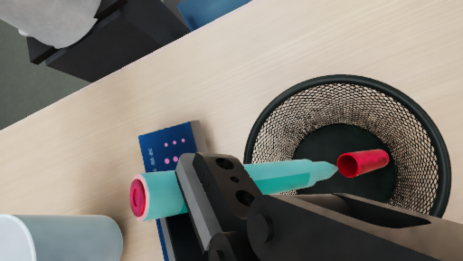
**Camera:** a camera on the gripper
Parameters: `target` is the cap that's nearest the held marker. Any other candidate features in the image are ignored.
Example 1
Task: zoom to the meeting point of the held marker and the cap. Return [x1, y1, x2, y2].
[300, 110, 400, 210]
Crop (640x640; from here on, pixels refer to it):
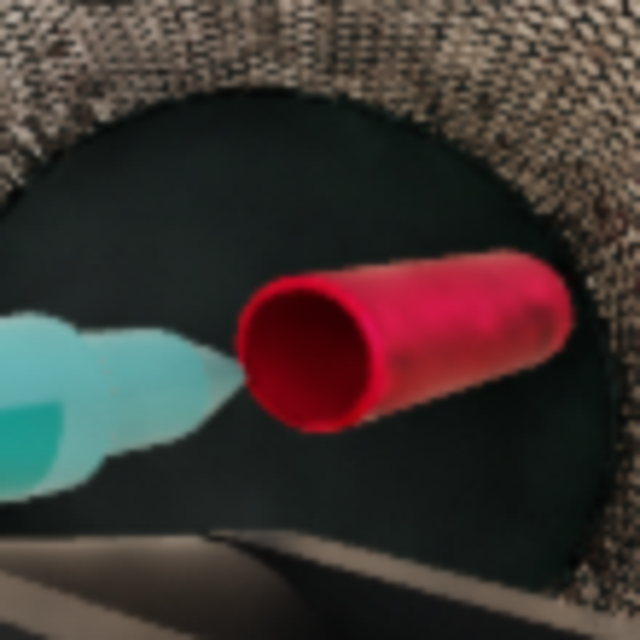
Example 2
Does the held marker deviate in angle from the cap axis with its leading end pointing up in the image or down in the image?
Down
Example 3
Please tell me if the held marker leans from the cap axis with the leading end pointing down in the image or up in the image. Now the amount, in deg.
Down, 2 degrees
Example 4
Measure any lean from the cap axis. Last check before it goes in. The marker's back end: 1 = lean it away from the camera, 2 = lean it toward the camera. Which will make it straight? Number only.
1
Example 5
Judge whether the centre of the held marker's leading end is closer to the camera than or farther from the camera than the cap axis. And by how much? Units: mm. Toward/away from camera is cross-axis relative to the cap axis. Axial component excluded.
Farther, 5 mm
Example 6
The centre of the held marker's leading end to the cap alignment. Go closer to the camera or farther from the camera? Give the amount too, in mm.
Closer, 5 mm
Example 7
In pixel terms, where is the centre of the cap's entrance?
(305, 354)
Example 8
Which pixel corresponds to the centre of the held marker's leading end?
(232, 374)
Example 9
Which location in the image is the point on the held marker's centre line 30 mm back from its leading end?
(71, 397)
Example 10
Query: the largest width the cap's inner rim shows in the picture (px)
138 px
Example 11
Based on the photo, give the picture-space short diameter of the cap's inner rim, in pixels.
118 px
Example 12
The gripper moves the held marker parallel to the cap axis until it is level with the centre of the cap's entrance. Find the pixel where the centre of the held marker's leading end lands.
(265, 366)
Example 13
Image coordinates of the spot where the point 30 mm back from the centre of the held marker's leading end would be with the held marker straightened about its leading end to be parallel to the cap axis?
(45, 416)
